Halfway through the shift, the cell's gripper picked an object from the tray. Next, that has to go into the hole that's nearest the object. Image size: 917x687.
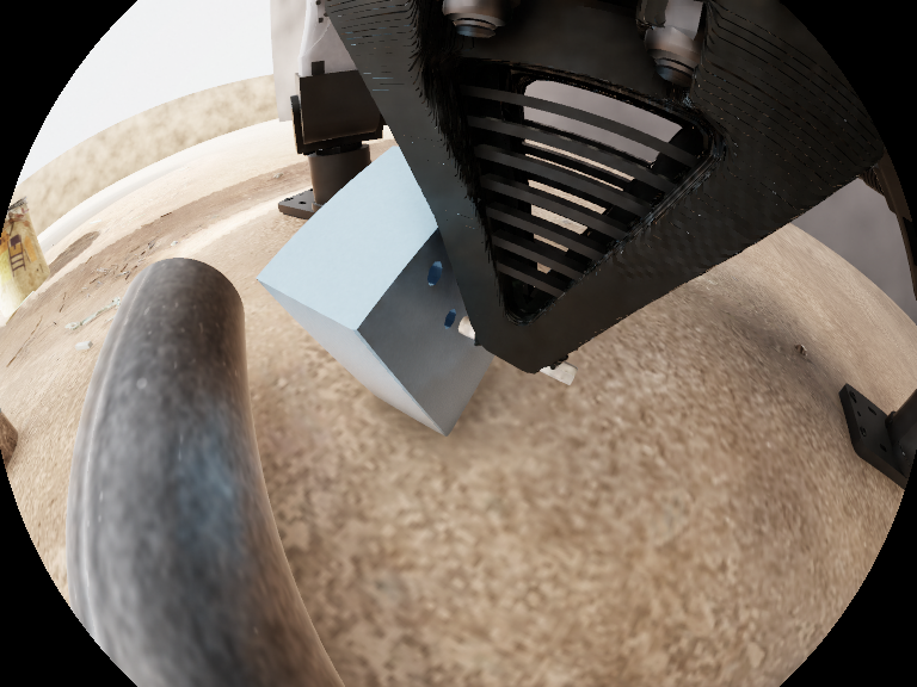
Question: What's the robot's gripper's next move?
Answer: Swing the object's rear end 3° up in the image and 4° closer to the camera, pivoting on its leading end. Then guide it straight in.

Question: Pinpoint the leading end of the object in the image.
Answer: (462, 323)

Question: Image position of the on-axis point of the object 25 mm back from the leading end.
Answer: (555, 367)

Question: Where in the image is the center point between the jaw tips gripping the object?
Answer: (511, 352)

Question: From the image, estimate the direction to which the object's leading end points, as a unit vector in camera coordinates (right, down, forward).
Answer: [-0.86, -0.42, 0.30]

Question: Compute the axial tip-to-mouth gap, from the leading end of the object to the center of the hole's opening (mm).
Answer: 3.3 mm

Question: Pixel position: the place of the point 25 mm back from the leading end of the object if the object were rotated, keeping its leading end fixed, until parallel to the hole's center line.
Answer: (557, 363)

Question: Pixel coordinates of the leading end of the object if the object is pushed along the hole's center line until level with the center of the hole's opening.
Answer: (450, 318)
